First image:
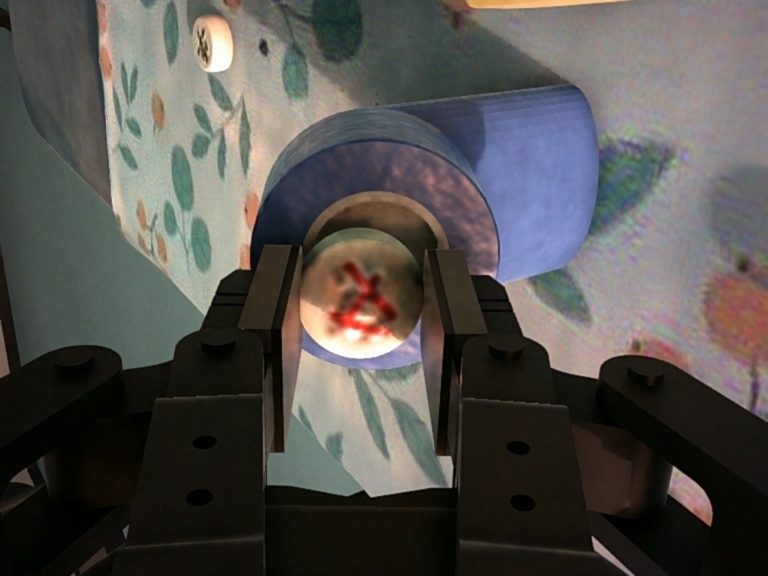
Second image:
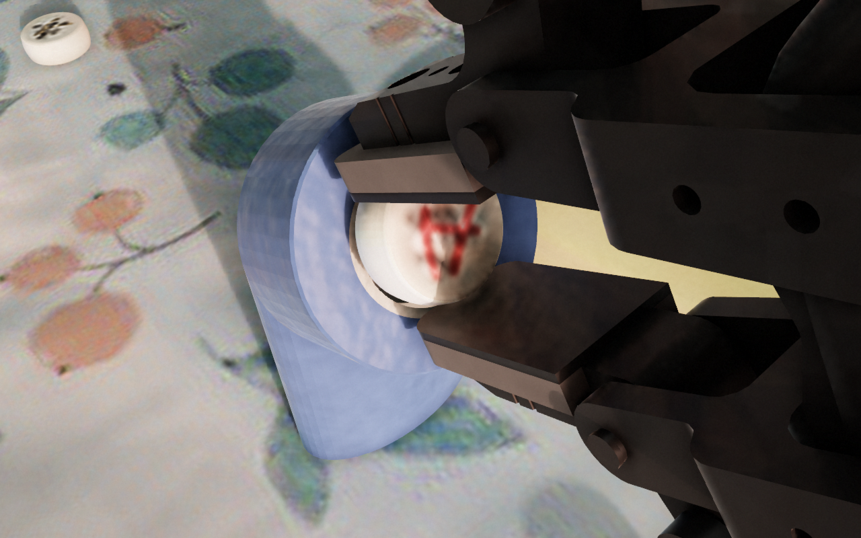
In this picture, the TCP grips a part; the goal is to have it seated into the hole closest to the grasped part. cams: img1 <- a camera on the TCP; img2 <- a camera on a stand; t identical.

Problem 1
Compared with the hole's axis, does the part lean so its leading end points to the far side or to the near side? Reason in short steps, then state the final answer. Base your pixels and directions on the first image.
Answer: If it were straight, the part would be seen about 25° from end-on
It's seen about 18° from end-on
Its tail end leans 25 - 18 = 7° to the near side, so its leading end points to the far side
=> far side

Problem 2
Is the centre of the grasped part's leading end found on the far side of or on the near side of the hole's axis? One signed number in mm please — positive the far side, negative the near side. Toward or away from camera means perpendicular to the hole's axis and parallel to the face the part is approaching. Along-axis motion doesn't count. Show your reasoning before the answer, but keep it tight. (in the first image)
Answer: The first image: leading end at [359, 284], hole at [375, 262]
The second image: leading end at [412, 228], hole at [426, 233]
Let g be the gap along the axis, d the offset away from the first image's camera, and s the offset to the right in the first image
s ≈ -3.5 mm
In the first image it looks 4.1 mm out along the axis: 0.39 g + 0.92 d + 0.02 s = 4.1
In the second image it looks -2.4 mm out along the axis: 0.53 g - 0.64 d + 0.57 s = -2.4
Solving: g = 3.1 mm, d = 3.2 mm
=> 3.2

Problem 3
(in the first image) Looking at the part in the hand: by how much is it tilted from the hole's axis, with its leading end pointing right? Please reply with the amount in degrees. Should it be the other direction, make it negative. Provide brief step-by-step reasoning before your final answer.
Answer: Leading end at [359, 284]
10 mm back along its center line: [360, 301]
If it were straight, that would be at [360, 306]
The difference has a component of 0.4 px left
At about 5.34 px/mm, that's 0.4 / 5.34 = 0.1 mm
Its tail end leans asin(0.1 / 10) = 1° that way, so its leading end points right
=> 1
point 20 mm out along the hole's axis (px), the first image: [379, 306]
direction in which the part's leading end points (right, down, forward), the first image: [-0.03, -0.31, 0.95]
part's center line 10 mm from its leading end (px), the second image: [449, 228]
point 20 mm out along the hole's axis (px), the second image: [494, 243]
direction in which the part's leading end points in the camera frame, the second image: [-0.60, -0.04, 0.80]
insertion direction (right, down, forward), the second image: [-0.52, -0.11, 0.84]
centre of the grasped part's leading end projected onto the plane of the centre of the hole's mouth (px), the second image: [403, 227]
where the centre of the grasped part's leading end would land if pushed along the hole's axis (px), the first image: [359, 278]
